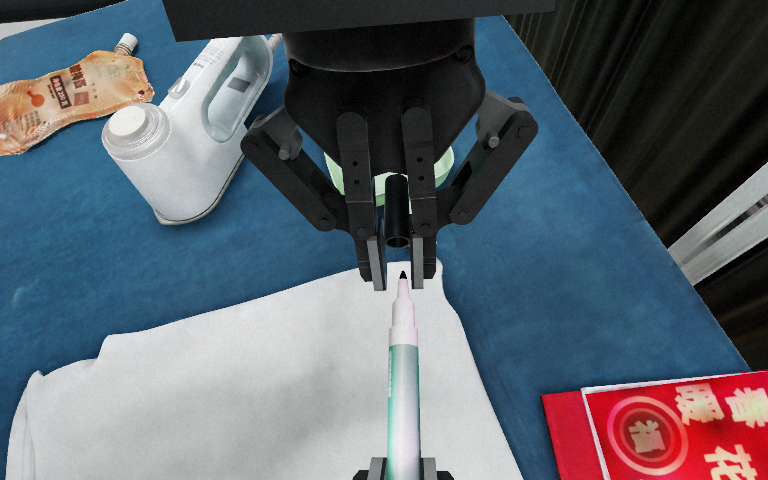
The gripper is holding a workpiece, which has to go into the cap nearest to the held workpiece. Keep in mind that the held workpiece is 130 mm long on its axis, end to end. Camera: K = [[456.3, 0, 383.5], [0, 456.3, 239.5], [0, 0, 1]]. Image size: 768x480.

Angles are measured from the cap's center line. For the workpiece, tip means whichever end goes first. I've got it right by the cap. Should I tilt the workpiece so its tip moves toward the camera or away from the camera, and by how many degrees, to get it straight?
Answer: Tip toward the camera, 6°
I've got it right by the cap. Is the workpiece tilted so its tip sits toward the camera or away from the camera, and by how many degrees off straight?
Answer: Tip away from the camera, 6°
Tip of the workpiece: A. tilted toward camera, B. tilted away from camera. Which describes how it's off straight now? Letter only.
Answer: B
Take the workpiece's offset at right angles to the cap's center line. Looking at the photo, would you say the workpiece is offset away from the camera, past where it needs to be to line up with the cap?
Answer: No
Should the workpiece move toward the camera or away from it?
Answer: away
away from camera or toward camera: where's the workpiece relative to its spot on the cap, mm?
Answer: toward camera, 2.7 mm
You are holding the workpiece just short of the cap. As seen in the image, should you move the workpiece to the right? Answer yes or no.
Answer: No
